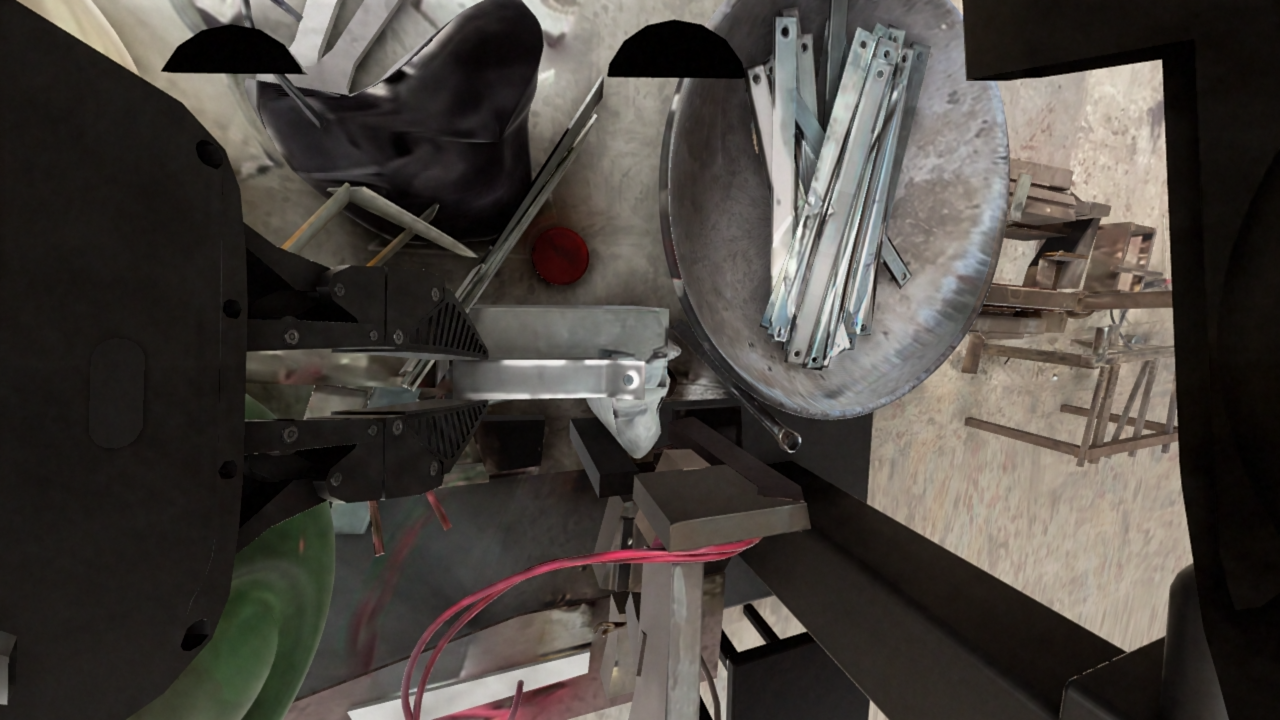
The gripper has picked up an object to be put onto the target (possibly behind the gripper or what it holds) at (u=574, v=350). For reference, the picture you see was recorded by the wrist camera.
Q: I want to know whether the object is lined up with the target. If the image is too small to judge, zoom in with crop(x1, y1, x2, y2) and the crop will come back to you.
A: crop(200, 30, 750, 580)
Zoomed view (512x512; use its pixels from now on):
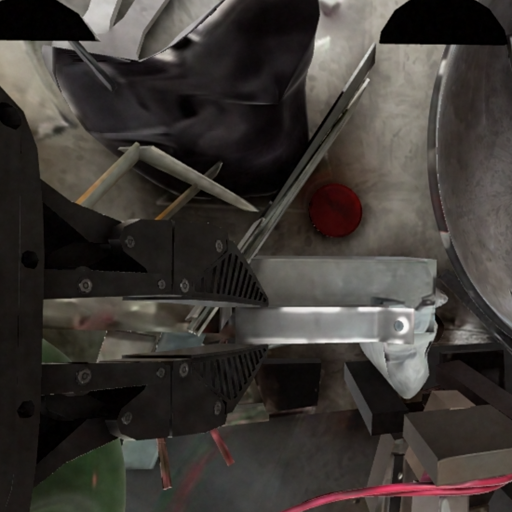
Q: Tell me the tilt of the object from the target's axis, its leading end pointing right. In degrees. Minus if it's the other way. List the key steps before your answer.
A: Leading end at (319, 318)
50 mm back along its center line: (332, 324)
If it were straight, that would be at (328, 335)
The difference has a component of 4.2 px right
At about 1.93 px/mm, that's 4.2 / 1.93 = 2.2 mm
Its tail end leans asin(2.2 / 50) = 3° that way, so its leading end points left
=> -3
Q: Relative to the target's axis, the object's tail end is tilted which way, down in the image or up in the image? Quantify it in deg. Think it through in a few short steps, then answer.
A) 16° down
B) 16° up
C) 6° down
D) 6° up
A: Leading end at (319, 318)
50 mm back along its center line: (332, 324)
If it were straight, that would be at (328, 335)
The difference has a component of 9.9 px up in the image
At about 1.87 px/mm, that's 9.9 / 1.87 = 5.3 mm
Its tail end leans asin(5.3 / 50) = 6° that way, so its leading end points down in the image
=> D
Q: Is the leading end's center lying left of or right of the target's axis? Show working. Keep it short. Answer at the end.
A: Leading end at (319, 318), target at (348, 298)
Gap along the axis ≈ 10.8 mm
Pushed straight on, it lands at (317, 315)
Its miss has a component of 31.6 px left
Scale that way ≈ 1.5 px/mm
Offset = 31.6 / 1.5 = 21.1 mm
=> Left
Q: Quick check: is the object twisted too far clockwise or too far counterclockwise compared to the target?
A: clockwise
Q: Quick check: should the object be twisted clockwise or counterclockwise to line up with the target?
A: counterclockwise
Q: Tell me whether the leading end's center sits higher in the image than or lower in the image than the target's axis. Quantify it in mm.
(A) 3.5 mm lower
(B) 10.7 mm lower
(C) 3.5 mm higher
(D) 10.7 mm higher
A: B
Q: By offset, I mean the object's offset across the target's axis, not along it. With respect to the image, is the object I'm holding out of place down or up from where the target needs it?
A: down
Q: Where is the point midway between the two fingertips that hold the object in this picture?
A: (241, 325)
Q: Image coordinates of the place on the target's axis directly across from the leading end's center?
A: (351, 300)
